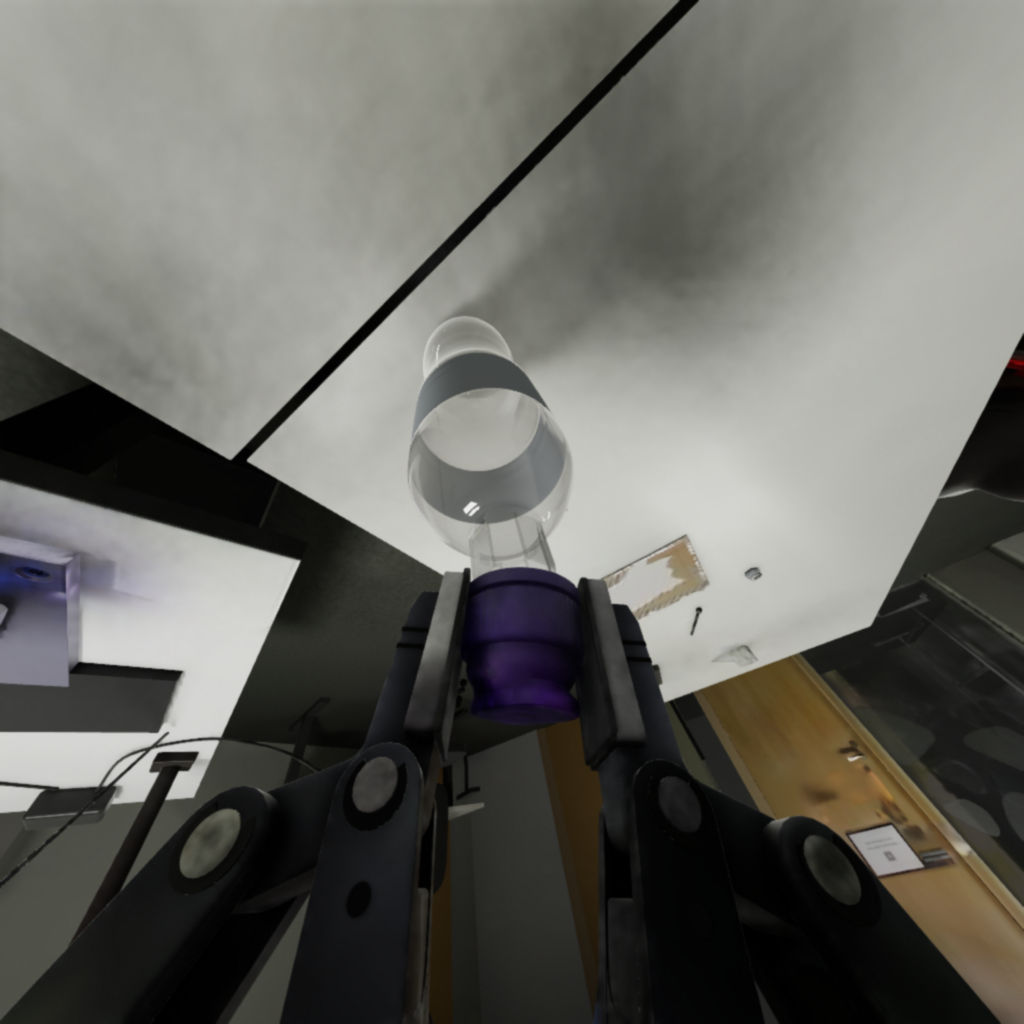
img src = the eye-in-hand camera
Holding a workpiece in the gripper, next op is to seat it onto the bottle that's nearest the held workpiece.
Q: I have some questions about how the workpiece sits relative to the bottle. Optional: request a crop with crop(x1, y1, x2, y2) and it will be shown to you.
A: crop(350, 410, 680, 740)
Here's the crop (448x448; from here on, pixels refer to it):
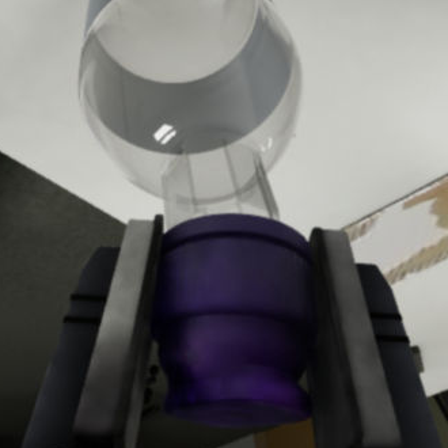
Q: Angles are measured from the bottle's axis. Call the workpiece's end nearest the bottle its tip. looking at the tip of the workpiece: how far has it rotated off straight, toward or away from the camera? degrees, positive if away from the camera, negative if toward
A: -3.9°
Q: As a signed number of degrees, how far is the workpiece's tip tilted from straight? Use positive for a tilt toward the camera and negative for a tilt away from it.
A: +3.9°
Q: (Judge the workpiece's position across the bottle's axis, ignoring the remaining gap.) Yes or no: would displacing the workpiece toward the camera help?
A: No
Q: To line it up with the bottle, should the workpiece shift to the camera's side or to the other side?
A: the other side
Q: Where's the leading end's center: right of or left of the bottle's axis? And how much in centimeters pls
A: 0.06 cm right
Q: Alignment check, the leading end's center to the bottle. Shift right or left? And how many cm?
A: 0.06 cm left
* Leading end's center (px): (234, 254)
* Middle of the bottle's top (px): (227, 237)
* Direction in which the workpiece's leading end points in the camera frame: [0.04, -0.73, 0.68]
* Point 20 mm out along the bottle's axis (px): (247, 324)
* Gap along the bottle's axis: 0.67 cm
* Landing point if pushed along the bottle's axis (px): (228, 227)
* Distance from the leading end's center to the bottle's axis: 0.36 cm
